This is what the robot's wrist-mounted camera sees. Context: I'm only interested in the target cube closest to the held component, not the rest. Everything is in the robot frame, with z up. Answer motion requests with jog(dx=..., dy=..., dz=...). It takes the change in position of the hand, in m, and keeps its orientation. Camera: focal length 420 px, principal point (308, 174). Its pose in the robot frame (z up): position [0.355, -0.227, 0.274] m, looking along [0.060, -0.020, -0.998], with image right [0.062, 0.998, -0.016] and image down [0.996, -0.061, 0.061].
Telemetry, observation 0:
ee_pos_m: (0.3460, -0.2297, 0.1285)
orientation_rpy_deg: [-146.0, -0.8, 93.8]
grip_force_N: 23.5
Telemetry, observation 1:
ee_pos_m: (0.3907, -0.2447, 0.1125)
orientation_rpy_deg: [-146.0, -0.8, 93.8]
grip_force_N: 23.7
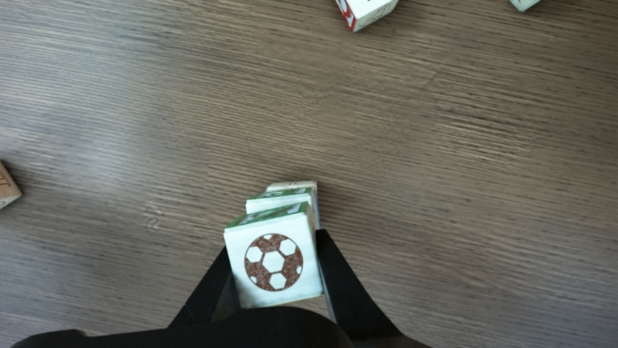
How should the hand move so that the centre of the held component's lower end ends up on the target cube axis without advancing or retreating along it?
jog(dx=-0.0029, dy=-0.0009, dz=0.0000)
